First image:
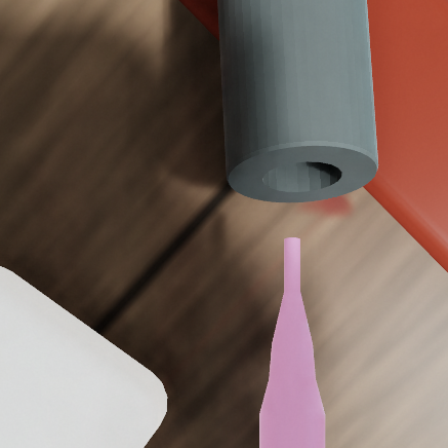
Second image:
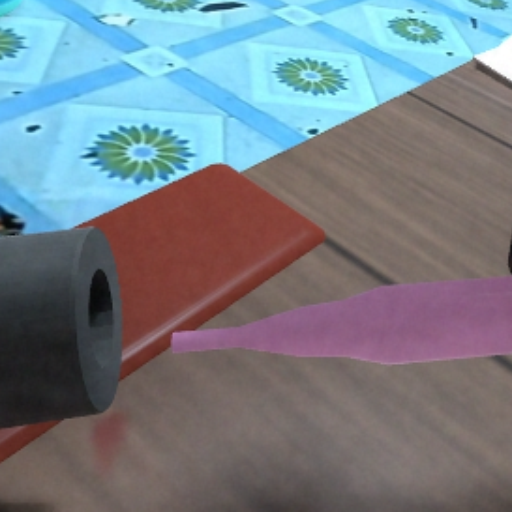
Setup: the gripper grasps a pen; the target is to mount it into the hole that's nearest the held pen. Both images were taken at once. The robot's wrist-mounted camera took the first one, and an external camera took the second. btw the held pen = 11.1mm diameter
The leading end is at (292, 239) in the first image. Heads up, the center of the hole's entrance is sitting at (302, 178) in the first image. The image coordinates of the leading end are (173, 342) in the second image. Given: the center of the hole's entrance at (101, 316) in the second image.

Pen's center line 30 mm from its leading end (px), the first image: (292, 414)
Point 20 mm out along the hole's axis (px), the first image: (309, 298)
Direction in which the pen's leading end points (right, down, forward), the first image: [0.00, -1.00, 0.05]
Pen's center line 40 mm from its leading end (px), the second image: (452, 318)
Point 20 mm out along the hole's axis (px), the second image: (249, 297)
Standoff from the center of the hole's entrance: 8.9 mm
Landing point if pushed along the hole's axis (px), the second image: (107, 351)
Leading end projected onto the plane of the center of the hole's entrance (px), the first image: (289, 189)

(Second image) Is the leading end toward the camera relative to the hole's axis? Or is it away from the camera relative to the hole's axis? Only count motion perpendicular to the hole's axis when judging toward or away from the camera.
Away

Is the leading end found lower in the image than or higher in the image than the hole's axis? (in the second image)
Lower

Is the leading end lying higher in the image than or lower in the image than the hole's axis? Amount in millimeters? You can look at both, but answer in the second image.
Lower, 4.8 mm

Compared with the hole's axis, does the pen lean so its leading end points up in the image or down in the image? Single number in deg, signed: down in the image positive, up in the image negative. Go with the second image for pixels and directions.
-3

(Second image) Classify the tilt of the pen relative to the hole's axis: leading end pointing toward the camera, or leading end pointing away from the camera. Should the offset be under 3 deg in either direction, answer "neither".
neither
